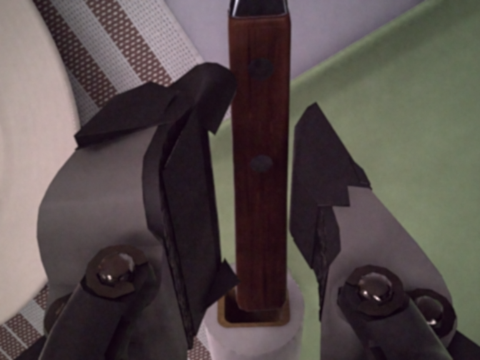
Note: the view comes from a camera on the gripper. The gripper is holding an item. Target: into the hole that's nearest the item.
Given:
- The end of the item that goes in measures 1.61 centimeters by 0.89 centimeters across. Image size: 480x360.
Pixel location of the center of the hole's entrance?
[253, 305]
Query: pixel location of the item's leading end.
[261, 301]
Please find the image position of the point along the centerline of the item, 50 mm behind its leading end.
[260, 187]
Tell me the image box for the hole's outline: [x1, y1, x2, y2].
[224, 287, 283, 323]
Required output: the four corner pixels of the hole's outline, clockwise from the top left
[224, 289], [281, 287], [283, 322], [224, 323]
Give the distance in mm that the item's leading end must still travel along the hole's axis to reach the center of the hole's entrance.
12.7 mm
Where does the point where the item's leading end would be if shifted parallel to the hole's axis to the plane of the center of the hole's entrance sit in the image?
[261, 318]
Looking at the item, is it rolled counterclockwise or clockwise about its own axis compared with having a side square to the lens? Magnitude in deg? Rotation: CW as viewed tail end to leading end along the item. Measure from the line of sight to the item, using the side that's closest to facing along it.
Counterclockwise, 4°
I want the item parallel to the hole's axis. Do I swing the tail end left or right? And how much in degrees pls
Left, 1°
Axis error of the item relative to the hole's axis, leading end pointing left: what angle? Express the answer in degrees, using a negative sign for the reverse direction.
1
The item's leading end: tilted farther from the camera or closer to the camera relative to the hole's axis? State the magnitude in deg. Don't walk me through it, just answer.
Closer, 8°
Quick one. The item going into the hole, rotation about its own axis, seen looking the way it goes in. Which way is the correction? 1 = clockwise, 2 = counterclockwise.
1
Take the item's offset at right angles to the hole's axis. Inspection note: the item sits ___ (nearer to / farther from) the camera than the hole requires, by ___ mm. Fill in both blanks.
Nearer to, 5.1 mm
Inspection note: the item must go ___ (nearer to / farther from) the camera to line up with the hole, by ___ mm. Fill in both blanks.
Farther from, 5.1 mm
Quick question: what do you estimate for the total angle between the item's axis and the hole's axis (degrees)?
8°
